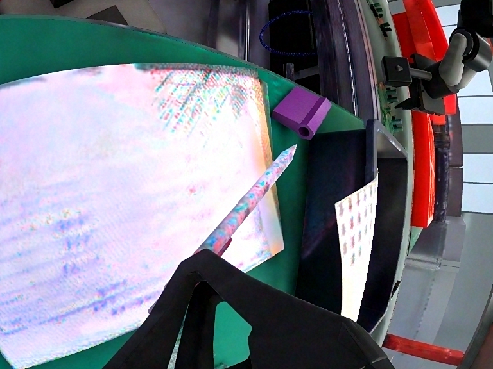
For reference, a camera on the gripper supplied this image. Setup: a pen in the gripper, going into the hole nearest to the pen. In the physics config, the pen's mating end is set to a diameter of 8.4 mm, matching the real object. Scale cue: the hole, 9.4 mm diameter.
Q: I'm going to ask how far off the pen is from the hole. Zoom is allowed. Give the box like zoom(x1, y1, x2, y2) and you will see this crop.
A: zoom(250, 100, 350, 200)
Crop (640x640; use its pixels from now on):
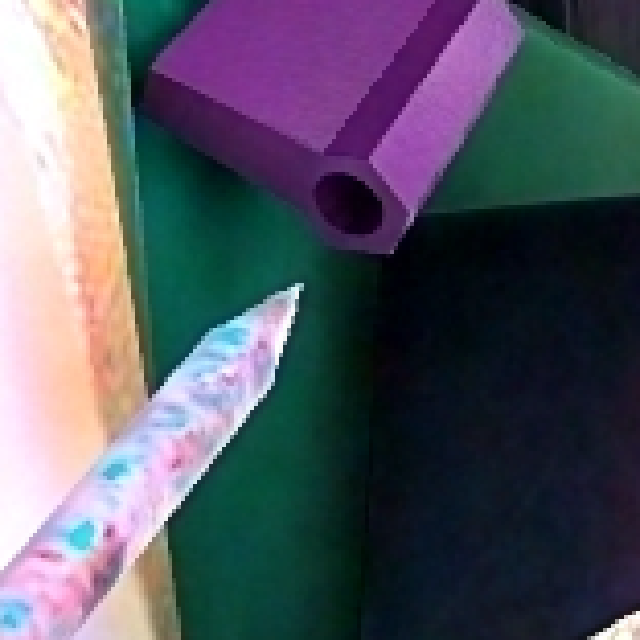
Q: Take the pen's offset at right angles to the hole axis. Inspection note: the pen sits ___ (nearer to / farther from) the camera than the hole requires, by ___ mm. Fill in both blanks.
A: Nearer to, 6.9 mm
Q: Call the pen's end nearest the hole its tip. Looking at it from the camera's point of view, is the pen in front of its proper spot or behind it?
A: front
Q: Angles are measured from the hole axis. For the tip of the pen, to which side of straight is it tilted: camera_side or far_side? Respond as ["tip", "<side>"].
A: ["tip", "far_side"]
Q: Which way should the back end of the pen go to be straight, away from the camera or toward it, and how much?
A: Away from the camera, 9.9 degrees.
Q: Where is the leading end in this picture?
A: [299, 285]
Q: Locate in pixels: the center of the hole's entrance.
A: [348, 204]
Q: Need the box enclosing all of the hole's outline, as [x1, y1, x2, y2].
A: [313, 173, 383, 235]
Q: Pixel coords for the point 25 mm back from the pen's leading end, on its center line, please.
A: [199, 409]
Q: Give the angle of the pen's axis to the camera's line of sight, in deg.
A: 38.8
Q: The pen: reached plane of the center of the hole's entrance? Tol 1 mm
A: No
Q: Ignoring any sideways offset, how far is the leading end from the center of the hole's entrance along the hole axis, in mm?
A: 21.8 mm
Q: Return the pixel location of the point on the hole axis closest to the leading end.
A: [271, 314]
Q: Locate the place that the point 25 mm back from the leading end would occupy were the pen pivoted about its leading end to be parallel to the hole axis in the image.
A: [192, 438]
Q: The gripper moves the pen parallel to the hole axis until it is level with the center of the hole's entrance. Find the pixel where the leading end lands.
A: [375, 175]
